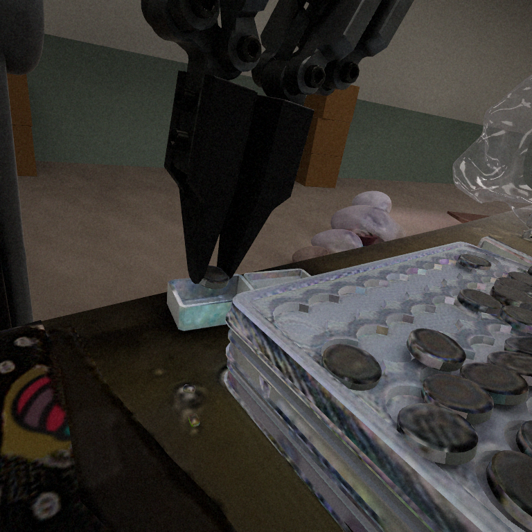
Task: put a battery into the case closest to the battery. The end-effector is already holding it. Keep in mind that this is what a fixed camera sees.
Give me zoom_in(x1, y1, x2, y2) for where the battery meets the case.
zoom_in(140, 210, 290, 360)
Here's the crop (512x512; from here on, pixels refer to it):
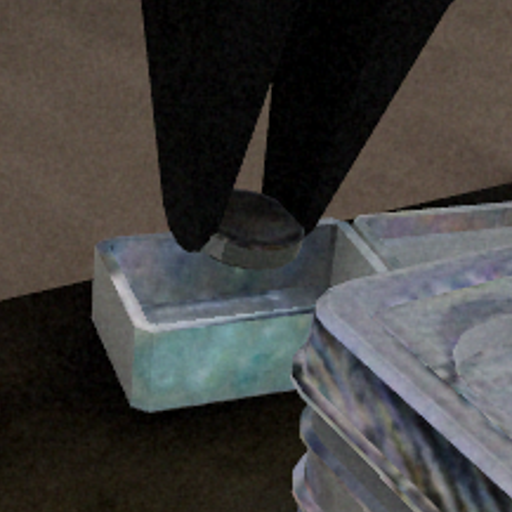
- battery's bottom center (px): (241, 242)
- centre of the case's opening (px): (252, 269)
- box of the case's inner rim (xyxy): [107, 223, 397, 326]
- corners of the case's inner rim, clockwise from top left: (107, 243), (336, 223), (397, 295), (149, 326)
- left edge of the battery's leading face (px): (183, 230)
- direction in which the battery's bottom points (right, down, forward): [-0.30, 0.86, 0.42]
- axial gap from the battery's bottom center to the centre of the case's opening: 1.9 mm
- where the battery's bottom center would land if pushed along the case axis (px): (239, 259)
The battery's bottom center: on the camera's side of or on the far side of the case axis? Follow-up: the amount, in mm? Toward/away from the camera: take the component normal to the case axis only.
far side, 1.8 mm
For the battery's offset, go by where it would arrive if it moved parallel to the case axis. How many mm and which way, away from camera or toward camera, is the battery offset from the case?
1.8 mm away from the camera.
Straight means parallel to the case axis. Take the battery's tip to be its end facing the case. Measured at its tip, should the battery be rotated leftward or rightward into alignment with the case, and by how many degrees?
Rightward, 8°
